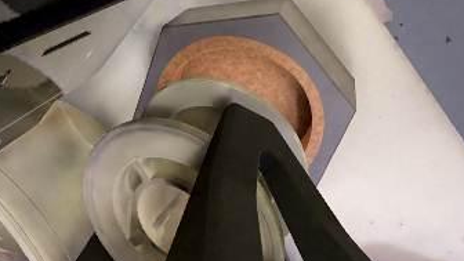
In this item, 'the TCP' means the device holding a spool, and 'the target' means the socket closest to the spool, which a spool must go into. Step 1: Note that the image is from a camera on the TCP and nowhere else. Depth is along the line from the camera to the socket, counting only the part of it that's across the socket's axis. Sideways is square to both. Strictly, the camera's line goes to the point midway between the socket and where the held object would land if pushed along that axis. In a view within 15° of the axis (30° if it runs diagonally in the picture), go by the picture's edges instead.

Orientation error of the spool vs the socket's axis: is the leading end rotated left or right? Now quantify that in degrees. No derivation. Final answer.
Right, 9°
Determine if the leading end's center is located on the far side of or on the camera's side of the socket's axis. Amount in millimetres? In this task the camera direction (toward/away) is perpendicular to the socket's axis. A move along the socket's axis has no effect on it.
Camera's side, 3.7 mm
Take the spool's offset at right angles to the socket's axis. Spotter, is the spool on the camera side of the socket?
Yes
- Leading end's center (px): (217, 162)
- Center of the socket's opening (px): (235, 117)
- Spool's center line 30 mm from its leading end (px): (170, 218)
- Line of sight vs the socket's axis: 28°
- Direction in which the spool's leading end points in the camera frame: [0.42, -0.25, 0.87]
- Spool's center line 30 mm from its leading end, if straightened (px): (188, 223)
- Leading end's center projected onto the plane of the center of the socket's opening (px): (242, 111)
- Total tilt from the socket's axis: 10°
